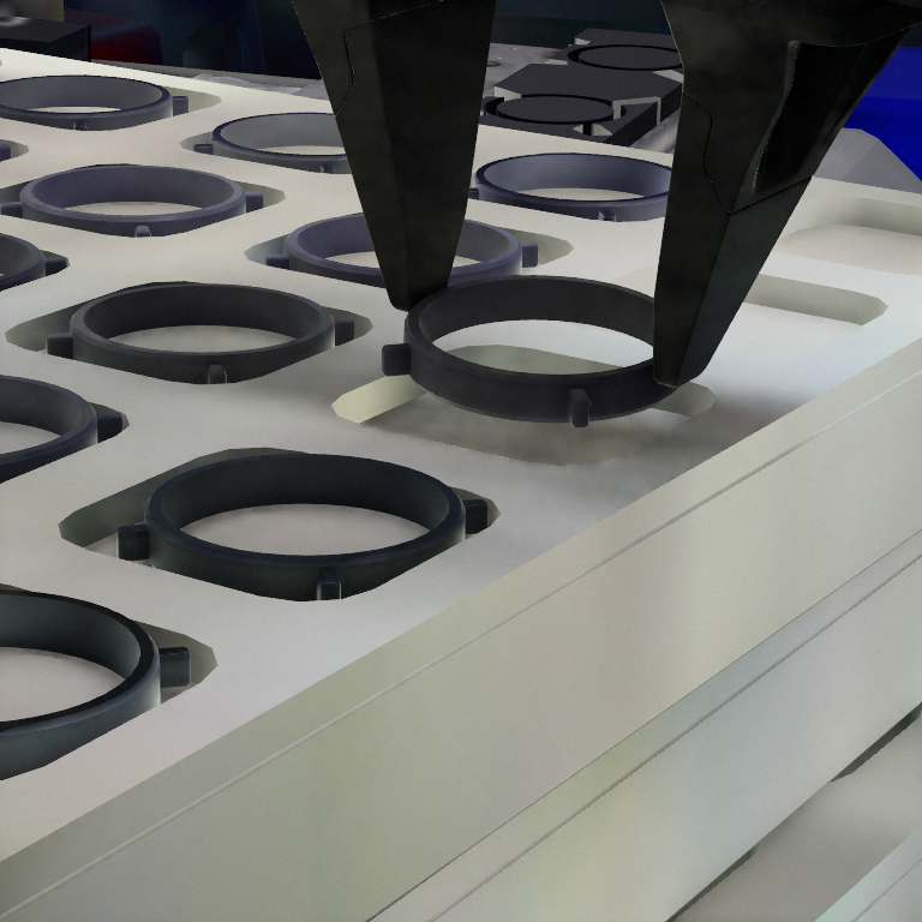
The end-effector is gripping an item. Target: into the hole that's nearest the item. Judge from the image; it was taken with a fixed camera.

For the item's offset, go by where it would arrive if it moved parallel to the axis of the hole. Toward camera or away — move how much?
1.8 mm toward the camera.
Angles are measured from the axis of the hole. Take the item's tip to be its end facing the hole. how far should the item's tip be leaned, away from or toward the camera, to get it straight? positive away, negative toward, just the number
-5°
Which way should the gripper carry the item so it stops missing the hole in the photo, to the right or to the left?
It should carry it to the left.
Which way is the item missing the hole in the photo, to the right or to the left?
It's missing it to the right.
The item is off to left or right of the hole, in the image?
Right
